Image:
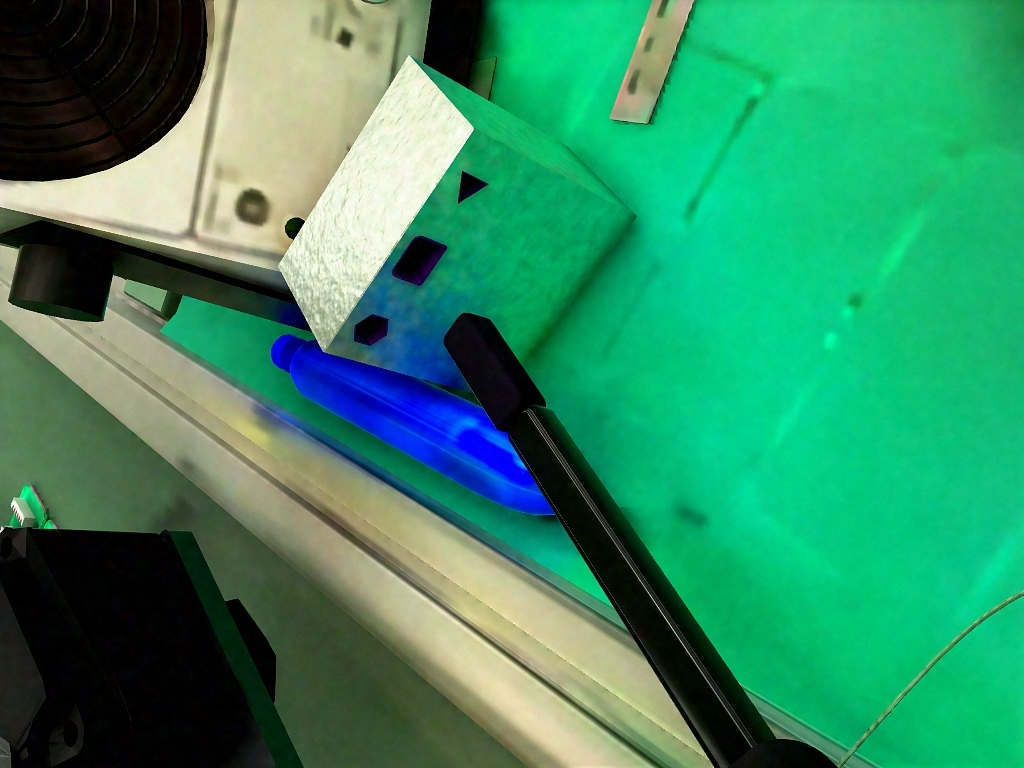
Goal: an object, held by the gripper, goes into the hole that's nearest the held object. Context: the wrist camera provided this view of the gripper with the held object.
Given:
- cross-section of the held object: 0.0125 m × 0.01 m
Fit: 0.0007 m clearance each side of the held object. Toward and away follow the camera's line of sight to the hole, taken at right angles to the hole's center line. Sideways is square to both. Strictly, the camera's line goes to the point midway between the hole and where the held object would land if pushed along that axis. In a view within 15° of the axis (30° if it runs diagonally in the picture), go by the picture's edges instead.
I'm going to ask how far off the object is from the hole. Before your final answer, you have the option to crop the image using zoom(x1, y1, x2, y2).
zoom(330, 160, 630, 460)
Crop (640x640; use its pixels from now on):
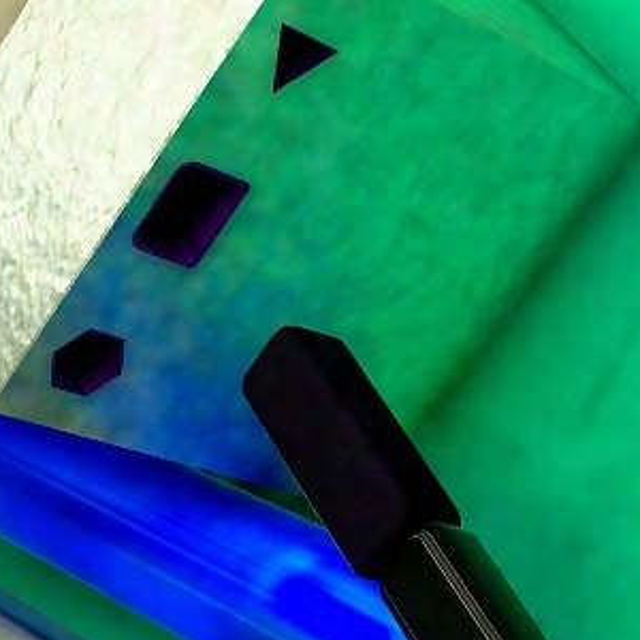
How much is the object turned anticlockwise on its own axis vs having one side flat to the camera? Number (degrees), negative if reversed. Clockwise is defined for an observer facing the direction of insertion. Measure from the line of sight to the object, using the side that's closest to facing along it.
30
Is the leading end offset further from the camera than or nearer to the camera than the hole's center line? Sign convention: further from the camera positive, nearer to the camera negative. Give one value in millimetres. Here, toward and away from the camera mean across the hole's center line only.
2.2
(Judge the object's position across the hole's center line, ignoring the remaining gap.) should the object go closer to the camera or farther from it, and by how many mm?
closer to the camera, 2.2 mm
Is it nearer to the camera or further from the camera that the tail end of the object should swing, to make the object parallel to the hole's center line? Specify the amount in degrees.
2° nearer
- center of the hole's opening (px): (189, 214)
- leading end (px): (283, 356)
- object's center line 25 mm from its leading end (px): (366, 484)
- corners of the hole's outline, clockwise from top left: (185, 162), (246, 187), (193, 264), (131, 241)
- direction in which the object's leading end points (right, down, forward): [-0.44, -0.67, 0.59]
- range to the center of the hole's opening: 29.3 cm
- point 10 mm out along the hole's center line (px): (217, 255)
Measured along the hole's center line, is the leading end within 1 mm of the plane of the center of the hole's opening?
no
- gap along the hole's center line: 30.4 mm
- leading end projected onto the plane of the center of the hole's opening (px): (193, 226)
